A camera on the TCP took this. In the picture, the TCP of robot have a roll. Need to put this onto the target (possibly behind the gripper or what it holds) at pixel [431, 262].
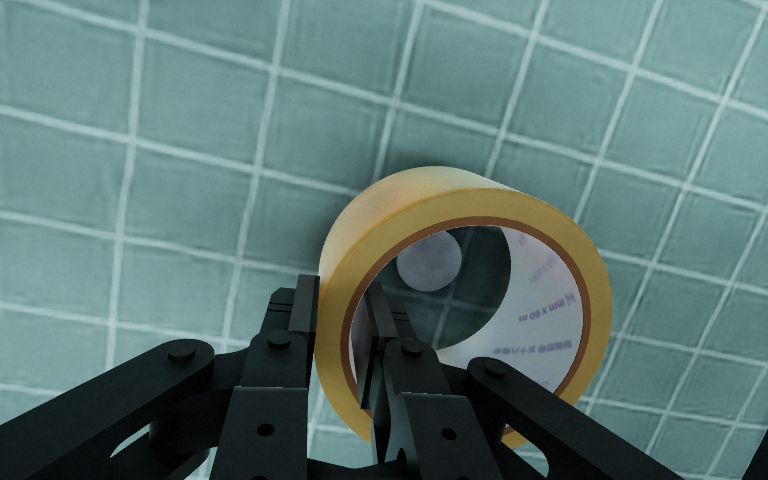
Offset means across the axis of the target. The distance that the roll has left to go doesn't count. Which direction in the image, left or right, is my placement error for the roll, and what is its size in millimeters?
Left, 1 mm
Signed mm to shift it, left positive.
-1 mm
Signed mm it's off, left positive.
1 mm
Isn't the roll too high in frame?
No
